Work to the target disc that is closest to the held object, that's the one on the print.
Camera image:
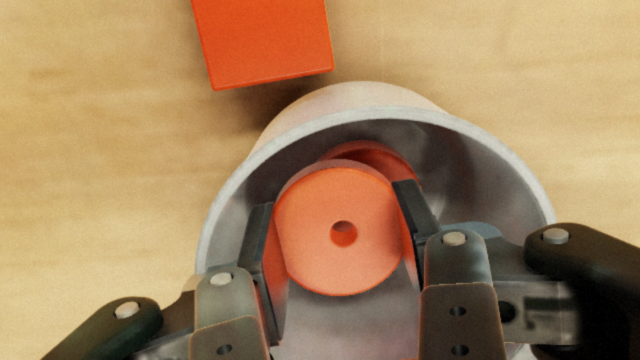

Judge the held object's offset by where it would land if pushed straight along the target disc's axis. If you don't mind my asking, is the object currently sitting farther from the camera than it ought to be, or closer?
closer
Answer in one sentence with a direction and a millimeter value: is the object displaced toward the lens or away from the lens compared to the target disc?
It is displaced 3.4 mm toward the lens.
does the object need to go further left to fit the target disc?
no
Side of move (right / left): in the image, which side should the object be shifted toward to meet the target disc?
Right
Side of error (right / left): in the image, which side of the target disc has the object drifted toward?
Left
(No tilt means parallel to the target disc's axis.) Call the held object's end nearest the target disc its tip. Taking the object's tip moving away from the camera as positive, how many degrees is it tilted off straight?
5°
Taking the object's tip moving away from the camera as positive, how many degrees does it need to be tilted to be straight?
-5°
